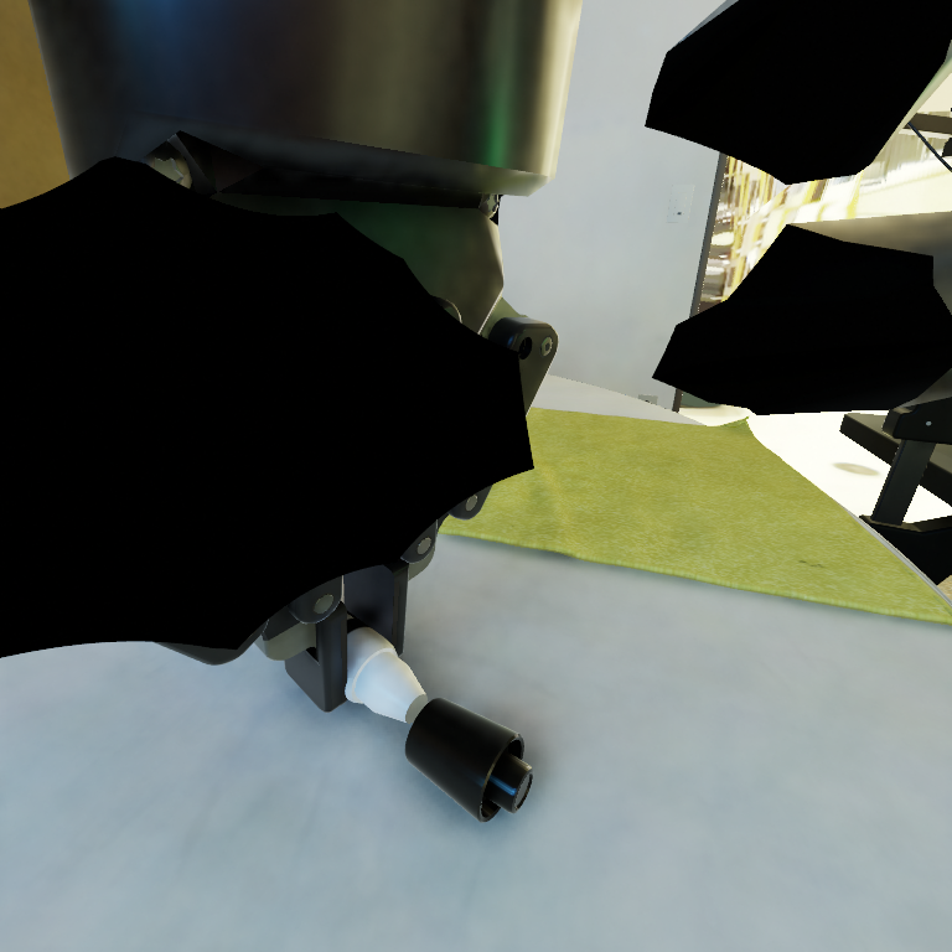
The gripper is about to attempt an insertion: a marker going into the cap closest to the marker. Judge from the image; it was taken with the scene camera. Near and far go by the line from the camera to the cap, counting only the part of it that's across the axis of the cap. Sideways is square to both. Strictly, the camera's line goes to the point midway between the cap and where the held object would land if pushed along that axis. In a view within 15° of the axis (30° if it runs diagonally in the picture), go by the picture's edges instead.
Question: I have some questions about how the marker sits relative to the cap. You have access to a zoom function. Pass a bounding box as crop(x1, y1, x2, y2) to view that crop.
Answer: crop(300, 600, 500, 800)
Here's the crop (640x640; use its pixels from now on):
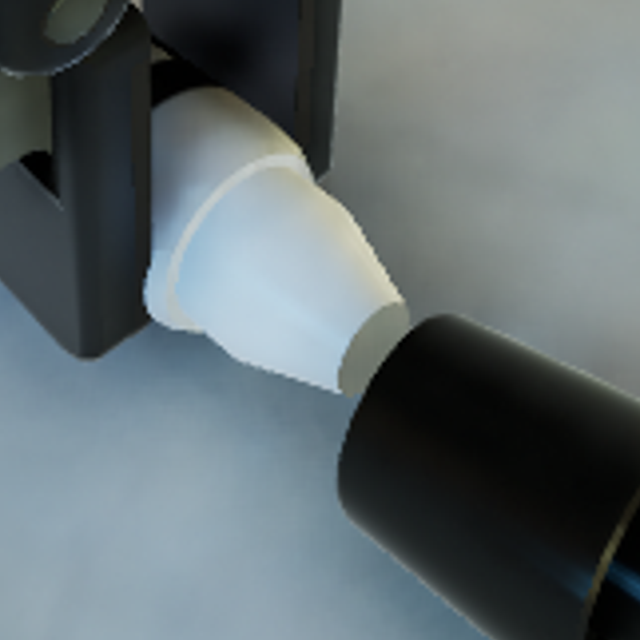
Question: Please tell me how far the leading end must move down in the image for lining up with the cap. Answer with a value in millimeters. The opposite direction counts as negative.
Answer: 2.8
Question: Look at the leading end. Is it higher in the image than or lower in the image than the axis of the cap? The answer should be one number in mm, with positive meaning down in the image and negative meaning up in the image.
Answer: -2.8
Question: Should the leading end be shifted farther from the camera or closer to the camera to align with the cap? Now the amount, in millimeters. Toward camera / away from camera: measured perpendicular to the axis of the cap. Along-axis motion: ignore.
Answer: 0.5 mm closer
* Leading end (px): [373, 348]
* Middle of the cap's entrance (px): [405, 414]
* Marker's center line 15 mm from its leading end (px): [252, 250]
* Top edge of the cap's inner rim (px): [454, 324]
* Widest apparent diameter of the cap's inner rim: 208 px
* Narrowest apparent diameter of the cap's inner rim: 82 px
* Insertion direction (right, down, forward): [0.82, 0.23, -0.52]
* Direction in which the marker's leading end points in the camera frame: [0.76, 0.30, -0.57]
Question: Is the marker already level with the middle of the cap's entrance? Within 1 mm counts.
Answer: No
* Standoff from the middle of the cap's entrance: 5.5 mm
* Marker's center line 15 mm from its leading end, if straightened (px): [241, 266]
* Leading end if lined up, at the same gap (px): [352, 380]
